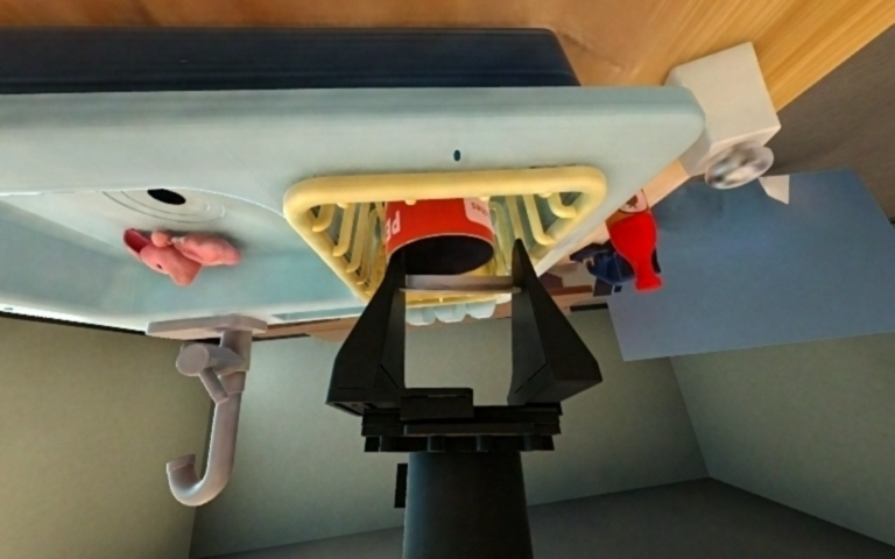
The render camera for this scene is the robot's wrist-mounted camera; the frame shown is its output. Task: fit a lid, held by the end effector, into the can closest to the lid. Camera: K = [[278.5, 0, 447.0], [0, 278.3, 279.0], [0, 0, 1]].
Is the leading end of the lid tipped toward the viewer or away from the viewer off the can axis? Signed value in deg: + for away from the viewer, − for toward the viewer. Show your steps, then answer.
If it were straight, the lid would be seen about 72° from end-on
It's seen about 90° from end-on
Its back end leans 90 - 72 = 18° away from the viewer, so its leading end points toward the viewer
Answer: -18
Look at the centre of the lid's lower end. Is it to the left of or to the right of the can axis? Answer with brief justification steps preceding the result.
Leading end at [459, 275], can at [442, 259]
Gap along the axis ≈ 10.5 mm
Pushed straight in, it lands at [457, 257]
Its miss has a component of 15.5 px to the right
Scale that way ≈ 1.76 px/mm
Offset = 15.5 / 1.76 = 8.8 mm
Answer: Right
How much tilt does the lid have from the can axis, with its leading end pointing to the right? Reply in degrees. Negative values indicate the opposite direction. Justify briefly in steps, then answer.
Leading end at [459, 275]
10 mm back along its center line: [459, 293]
If it were straight, that would be at [461, 292]
The difference has a component of 2.2 px to the left
At about 1.81 px/mm, that's 2.2 / 1.81 = 1.2 mm
Its back end leans asin(1.2 / 10) = 7° that way, so its leading end points to the right
Answer: 7
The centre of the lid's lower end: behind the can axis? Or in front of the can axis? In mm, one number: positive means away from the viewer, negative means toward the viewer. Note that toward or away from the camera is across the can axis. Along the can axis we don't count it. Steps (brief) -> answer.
Leading end at [459, 275], can at [442, 259]
Gap along the axis ≈ 10.5 mm
Pushed straight in, it lands at [457, 257]
Its miss has a component of 0.6 px away from the viewer
Scale that way ≈ 0.66 px/mm
Offset = 0.6 / 0.66 = 0.9 mm
Answer: 0.9
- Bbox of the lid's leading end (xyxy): [407, 274, 512, 275]
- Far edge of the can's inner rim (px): [445, 275]
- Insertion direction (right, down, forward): [-0.10, -0.95, 0.31]
